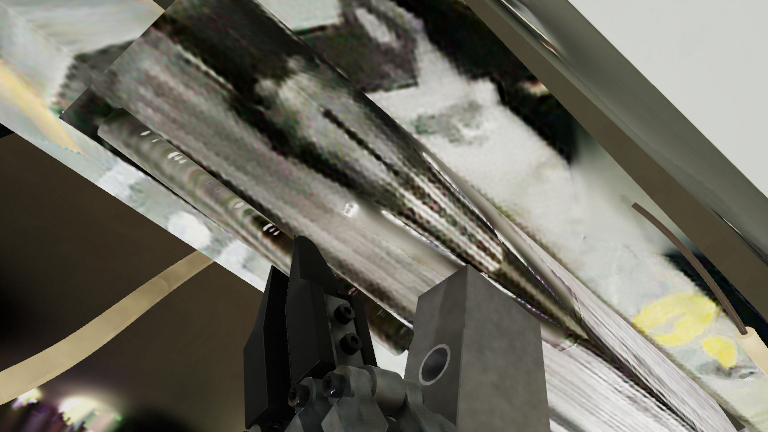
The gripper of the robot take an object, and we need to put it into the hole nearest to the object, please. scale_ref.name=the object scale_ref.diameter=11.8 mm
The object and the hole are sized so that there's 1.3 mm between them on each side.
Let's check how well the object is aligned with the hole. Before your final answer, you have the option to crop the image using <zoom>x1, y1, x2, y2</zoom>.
<zoom>340, 280, 470, 410</zoom>
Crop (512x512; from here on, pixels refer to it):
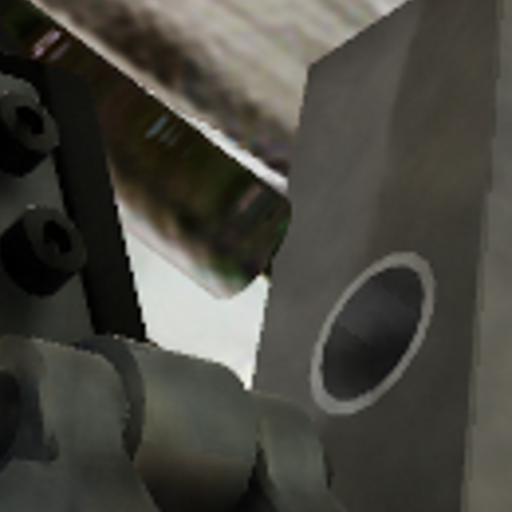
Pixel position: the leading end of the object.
x=250, y=247
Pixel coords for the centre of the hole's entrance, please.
x=371, y=331
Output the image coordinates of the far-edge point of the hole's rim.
x=340, y=309
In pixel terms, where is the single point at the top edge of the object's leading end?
x=286, y=195
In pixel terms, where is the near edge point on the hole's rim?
x=404, y=355
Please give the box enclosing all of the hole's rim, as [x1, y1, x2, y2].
[319, 265, 424, 400]
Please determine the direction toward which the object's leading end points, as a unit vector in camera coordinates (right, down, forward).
[0.76, 0.62, 0.20]
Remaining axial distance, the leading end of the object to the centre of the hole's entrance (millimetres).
14.3 mm
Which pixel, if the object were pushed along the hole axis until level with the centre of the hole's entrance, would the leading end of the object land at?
x=357, y=323
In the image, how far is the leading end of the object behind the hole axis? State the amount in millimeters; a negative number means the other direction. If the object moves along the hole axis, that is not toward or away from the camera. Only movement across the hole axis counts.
+3.1
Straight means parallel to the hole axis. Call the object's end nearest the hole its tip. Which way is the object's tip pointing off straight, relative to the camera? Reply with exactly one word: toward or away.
toward
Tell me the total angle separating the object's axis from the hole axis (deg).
4
